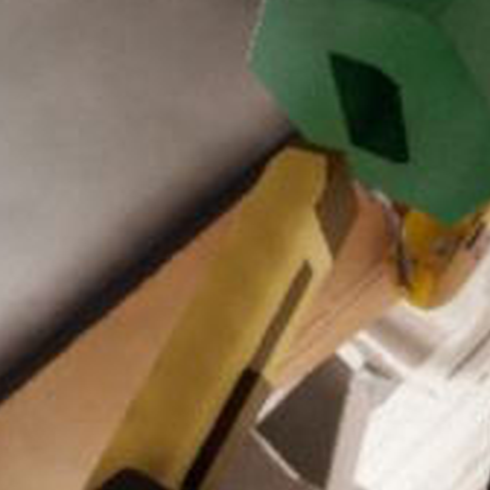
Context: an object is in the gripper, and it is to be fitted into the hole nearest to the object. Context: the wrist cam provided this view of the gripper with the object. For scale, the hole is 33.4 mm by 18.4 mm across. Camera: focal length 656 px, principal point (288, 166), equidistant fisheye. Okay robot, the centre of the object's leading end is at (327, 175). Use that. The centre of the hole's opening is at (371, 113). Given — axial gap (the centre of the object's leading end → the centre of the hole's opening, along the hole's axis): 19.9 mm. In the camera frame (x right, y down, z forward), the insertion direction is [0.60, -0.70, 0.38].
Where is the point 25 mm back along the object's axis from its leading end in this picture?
(276, 270)

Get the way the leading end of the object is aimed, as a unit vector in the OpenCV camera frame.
[0.44, -0.77, 0.46]

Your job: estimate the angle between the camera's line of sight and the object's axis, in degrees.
62

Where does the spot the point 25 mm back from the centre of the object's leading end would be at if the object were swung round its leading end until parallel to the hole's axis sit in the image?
(257, 261)

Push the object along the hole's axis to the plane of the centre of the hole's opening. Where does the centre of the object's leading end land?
(376, 114)

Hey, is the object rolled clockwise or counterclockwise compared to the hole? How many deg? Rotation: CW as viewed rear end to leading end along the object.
1° clockwise

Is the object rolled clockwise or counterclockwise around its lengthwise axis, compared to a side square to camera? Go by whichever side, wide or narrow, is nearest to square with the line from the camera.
Counterclockwise

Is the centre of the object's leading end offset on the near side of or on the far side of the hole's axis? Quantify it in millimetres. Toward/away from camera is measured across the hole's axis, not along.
1.1 mm to the near side

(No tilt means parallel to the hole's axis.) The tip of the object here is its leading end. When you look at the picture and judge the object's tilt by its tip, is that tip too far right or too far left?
The tip is too far left.

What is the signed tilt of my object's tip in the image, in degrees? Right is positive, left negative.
-9°

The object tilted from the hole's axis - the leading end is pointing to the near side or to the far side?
Far side

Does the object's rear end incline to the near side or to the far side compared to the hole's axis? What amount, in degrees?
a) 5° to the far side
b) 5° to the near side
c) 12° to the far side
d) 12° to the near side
b

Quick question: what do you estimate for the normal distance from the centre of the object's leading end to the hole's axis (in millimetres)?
1.6
